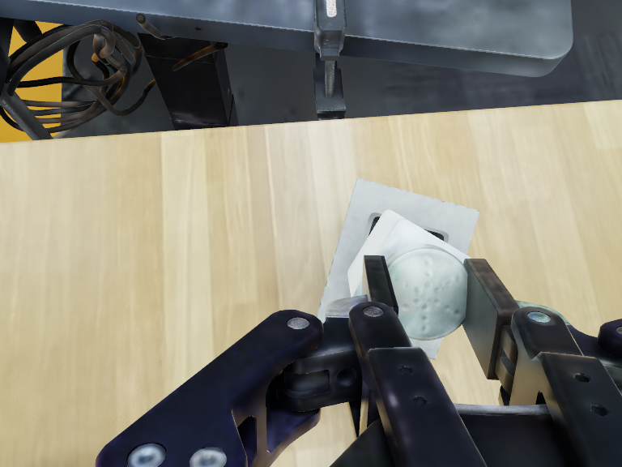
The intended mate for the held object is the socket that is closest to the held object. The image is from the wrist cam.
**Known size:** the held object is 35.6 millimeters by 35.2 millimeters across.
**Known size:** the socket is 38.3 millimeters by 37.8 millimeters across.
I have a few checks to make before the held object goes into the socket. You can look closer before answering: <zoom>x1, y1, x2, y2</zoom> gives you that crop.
<zoom>320, 160, 480, 320</zoom>
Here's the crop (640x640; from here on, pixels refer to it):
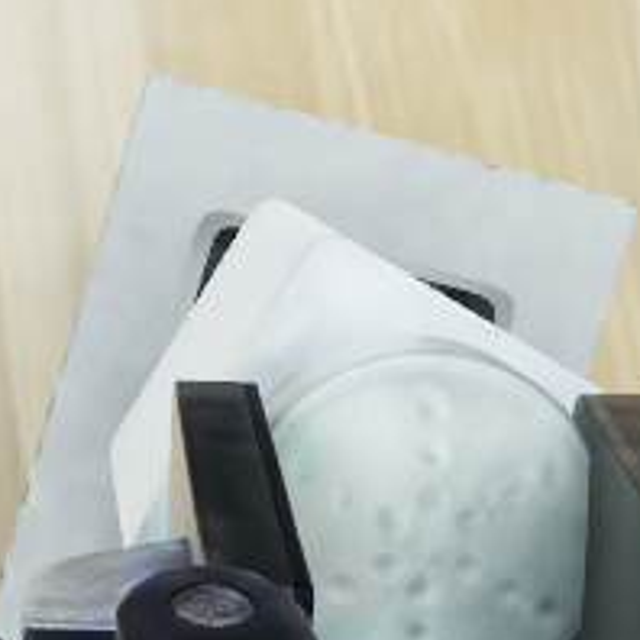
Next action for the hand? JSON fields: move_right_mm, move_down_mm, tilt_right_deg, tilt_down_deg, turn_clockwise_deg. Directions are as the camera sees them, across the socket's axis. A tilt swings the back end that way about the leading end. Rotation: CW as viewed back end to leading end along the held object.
{"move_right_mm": -0.5, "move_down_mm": 0.0, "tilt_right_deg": -8, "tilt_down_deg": -8, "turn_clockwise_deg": -15}
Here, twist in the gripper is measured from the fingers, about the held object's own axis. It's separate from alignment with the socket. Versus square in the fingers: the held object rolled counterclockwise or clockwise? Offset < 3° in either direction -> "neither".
Clockwise
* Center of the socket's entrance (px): (314, 402)
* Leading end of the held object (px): (317, 404)
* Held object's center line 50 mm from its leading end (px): (391, 499)
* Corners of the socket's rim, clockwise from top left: (202, 203), (521, 293), (429, 605), (113, 507)
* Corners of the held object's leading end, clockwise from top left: (263, 188), (537, 351), (369, 614), (100, 455)
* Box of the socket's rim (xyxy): [113, 203, 521, 605]
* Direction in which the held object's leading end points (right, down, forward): [0.04, -0.11, 0.99]
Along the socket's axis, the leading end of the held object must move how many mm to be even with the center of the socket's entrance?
Unclear from nearly end-on: probably 0 to 18 mm. A side view would help.
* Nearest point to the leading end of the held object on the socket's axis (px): (313, 403)
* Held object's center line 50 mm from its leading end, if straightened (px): (310, 415)
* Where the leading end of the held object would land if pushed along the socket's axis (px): (318, 402)
